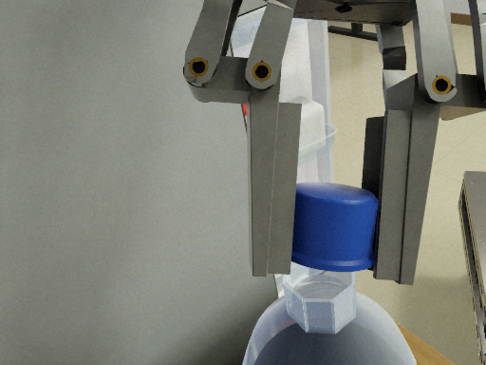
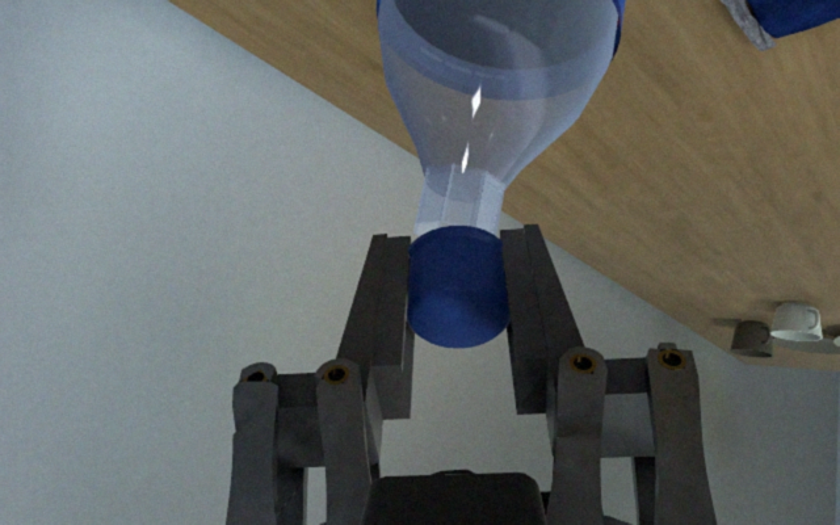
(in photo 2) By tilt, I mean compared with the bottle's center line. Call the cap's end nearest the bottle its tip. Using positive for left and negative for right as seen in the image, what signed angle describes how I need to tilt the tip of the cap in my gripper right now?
-10°
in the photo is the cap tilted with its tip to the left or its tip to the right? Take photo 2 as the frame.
left
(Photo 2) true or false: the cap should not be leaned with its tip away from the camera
true
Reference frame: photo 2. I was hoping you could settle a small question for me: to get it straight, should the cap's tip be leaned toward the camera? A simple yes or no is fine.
Yes
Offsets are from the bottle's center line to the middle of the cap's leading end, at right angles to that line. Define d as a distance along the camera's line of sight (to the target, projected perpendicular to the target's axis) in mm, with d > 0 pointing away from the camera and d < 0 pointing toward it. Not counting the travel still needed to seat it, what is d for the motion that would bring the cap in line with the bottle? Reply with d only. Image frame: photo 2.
1
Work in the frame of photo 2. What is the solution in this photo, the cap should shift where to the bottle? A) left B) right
A
